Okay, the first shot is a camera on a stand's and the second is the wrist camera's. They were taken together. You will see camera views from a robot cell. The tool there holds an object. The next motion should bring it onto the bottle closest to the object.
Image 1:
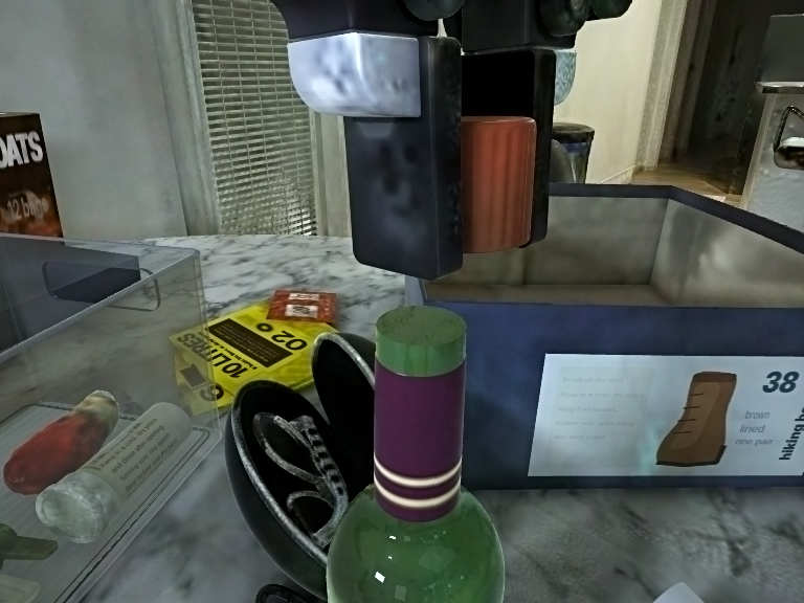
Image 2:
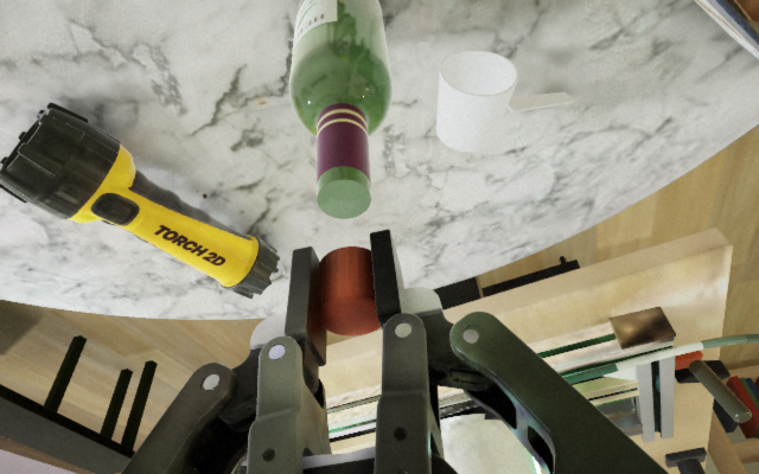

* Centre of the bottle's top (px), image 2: [344, 200]
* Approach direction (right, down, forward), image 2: [-0.07, -0.74, 0.67]
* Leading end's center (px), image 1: [466, 237]
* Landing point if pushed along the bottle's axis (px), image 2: [349, 222]
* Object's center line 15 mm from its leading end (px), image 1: [468, 157]
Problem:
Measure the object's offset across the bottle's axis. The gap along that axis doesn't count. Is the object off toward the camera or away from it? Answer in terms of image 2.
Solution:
away
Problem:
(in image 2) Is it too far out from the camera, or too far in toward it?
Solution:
Too far out from the camera, 12.2 mm.
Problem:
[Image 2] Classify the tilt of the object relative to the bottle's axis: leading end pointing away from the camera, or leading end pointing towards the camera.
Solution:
Away
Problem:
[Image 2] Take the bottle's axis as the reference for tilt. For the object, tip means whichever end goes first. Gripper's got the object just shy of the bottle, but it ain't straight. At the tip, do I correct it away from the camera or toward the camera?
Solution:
Toward
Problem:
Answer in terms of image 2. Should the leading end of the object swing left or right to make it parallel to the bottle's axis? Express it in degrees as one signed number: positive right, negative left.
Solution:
0
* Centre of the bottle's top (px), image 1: [421, 323]
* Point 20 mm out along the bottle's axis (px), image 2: [345, 239]
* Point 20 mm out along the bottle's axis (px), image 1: [423, 239]
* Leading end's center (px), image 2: [351, 268]
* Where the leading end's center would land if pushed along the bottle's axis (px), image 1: [460, 343]
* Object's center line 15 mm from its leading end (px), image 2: [352, 301]
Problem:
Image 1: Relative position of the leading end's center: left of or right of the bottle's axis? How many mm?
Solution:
8.8 mm right
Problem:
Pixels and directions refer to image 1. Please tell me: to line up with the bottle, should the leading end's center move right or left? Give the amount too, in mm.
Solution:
8.8 mm left
